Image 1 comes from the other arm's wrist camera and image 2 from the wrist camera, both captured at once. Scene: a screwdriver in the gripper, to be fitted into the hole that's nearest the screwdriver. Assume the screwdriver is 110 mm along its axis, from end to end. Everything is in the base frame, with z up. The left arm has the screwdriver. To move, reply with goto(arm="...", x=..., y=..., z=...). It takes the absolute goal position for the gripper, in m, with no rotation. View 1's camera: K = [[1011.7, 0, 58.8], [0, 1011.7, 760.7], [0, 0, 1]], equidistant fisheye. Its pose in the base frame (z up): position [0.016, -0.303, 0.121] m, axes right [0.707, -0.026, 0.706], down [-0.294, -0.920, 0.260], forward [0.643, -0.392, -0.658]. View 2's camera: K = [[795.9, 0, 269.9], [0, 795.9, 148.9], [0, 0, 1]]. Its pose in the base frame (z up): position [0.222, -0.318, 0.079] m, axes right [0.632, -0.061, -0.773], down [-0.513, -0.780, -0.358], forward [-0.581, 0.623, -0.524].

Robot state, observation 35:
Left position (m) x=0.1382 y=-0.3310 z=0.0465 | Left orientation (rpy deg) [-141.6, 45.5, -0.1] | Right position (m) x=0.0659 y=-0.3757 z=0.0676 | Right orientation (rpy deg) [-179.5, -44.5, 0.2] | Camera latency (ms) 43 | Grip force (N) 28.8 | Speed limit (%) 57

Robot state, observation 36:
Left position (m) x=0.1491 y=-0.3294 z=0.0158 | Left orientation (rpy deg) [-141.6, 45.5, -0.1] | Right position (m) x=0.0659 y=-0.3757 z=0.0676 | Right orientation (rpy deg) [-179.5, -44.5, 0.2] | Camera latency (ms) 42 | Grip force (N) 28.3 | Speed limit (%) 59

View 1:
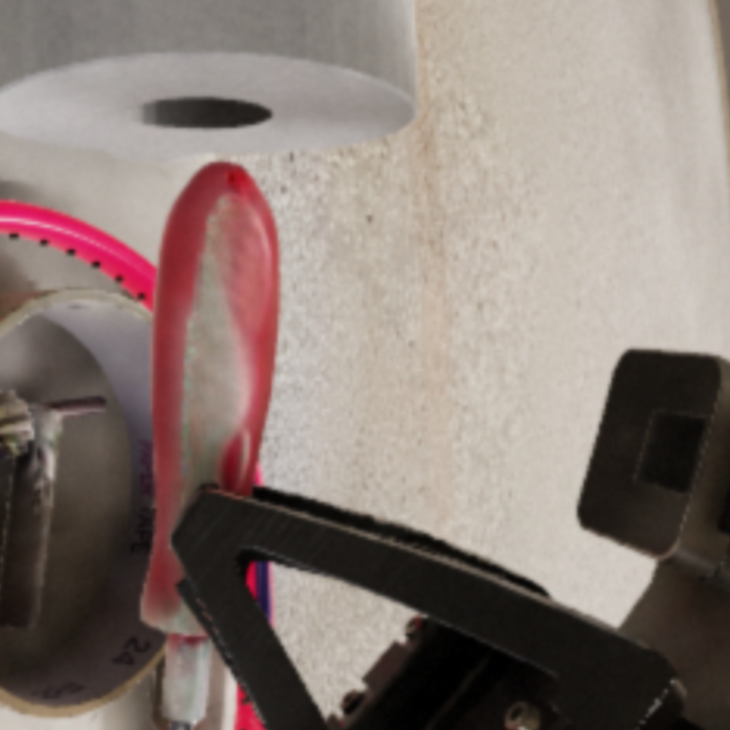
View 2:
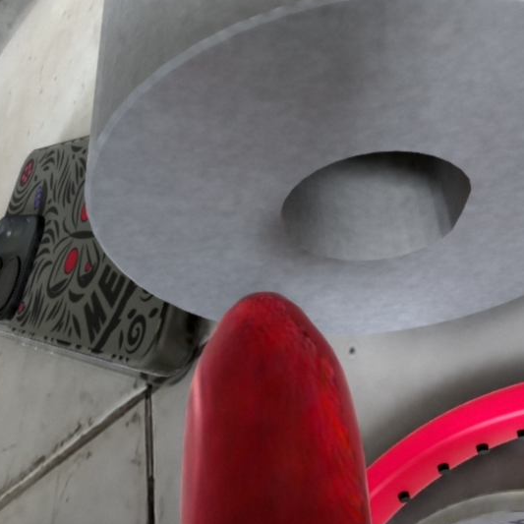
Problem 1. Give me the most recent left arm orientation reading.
[-141.6, 45.5, -0.1]

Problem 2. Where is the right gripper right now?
x=0.0659 y=-0.3757 z=0.0676
